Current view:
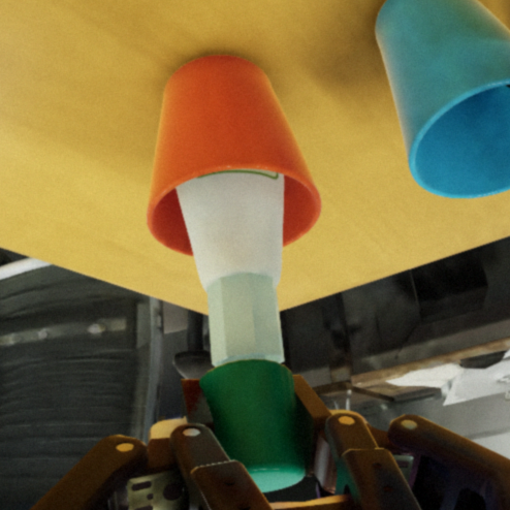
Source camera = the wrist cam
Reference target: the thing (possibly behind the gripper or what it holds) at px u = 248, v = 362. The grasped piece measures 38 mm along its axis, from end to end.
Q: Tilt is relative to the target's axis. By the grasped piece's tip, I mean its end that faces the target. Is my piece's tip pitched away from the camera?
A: Yes.

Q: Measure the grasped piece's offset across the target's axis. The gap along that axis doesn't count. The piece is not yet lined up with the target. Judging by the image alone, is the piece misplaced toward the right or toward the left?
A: Toward the left

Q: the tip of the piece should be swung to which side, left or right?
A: right

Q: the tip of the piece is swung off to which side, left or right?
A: left

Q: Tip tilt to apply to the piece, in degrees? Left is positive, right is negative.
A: -2°

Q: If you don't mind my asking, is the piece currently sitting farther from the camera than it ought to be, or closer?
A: closer

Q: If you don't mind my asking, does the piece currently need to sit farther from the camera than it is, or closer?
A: farther

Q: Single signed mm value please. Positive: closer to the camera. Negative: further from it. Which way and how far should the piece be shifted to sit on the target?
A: -13
